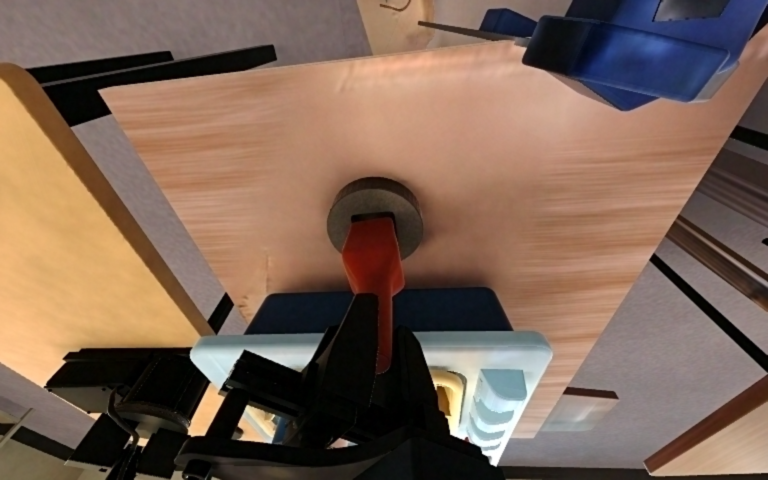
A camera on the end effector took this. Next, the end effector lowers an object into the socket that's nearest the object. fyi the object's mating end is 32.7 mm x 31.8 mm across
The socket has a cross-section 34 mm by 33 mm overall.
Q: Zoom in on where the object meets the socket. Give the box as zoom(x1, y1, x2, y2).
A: zoom(280, 200, 460, 380)
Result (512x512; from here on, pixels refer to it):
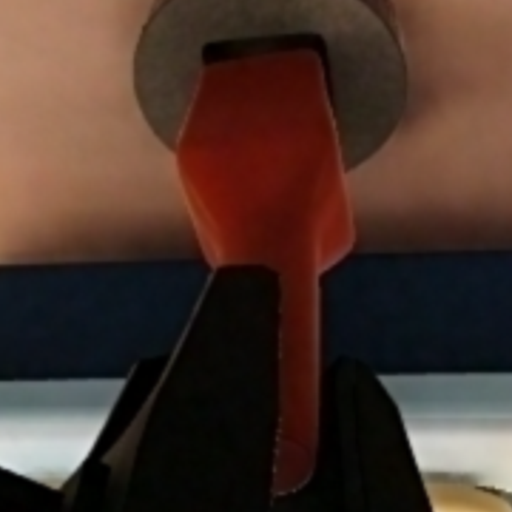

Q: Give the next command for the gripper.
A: Tilt the object's tail end 3° left and 9° to the far side, pivoting on its leading end. Then guide it straight in.
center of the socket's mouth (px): [269, 90]
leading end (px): [267, 110]
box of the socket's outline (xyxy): [196, 31, 337, 143]
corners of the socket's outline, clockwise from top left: [196, 41], [325, 31], [337, 135], [220, 143]
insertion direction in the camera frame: [0.04, -0.61, 0.79]
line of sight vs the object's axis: 29°
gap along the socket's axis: 9 mm
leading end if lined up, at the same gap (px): [267, 110]
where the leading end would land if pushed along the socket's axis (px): [269, 90]
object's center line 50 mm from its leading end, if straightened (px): [251, 256]
